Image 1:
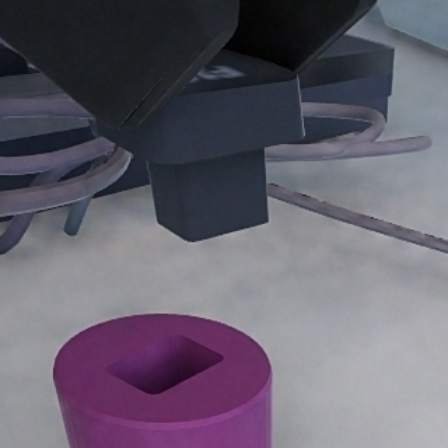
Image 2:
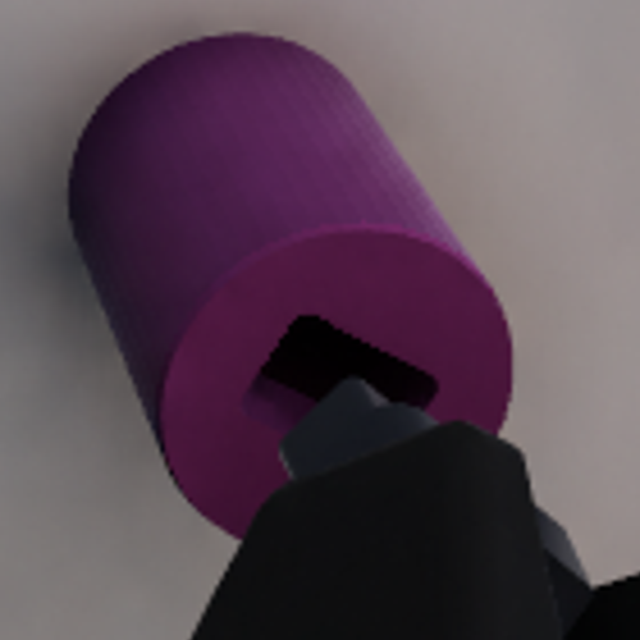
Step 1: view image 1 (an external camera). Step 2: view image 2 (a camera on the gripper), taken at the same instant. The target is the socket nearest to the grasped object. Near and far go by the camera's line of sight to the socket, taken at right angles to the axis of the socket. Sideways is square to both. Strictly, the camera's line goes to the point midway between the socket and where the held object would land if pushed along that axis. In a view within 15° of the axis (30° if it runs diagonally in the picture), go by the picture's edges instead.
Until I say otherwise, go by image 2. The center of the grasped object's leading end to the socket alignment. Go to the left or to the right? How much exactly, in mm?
right, 0.2 mm

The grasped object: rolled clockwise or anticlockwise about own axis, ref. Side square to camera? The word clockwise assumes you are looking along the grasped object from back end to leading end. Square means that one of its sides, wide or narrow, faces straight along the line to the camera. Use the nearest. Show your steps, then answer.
Across its leading end, its midline runs from (328, 494) to (408, 417)
Square to the camera, that would run from (318, 483) to (417, 429)
So it's rolled about 19° anticlockwise
Answer: anticlockwise

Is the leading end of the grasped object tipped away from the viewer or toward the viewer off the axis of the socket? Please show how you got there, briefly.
If it were straight, the grasped object would be seen about 36° from end-on
It's seen about 39° from end-on
Its back end leans 39 - 36 = 3° away from the viewer, so its leading end points toward the viewer
Answer: toward

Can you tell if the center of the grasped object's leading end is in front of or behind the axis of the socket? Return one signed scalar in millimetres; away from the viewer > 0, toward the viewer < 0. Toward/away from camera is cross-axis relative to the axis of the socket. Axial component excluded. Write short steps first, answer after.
Image 2: leading end at (368, 456), socket at (339, 395)
Image 1: leading end at (214, 221), socket at (166, 363)
Let g be the gap along the axis, d the offset away from image 2's camera, and s the offset to the right in image 2
s ≈ -0.2 mm
In image 2 it looks 3.2 mm out along the axis: 0.57 g + 0.82 d = 3.2
In image 1 it looks 12.2 mm out along the axis: 0.85 g - 0.09 d - 0.51 s = 12.2
Solving: g = 13.6 mm, d = -5.6 mm
Answer: -5.6

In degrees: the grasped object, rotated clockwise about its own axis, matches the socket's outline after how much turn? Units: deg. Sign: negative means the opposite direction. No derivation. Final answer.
-12
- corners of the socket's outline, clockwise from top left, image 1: (100, 368), (178, 333), (228, 357), (153, 397)
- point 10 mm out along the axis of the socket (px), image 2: (394, 496)
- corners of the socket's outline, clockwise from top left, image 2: (301, 309), (445, 381), (377, 479), (233, 410)
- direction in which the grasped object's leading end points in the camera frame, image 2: [-0.24, -0.34, 0.91]
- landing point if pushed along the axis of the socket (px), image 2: (296, 321)
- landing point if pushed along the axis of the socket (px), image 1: (221, 355)

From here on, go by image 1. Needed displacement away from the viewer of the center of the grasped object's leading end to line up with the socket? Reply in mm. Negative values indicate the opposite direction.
-1.4
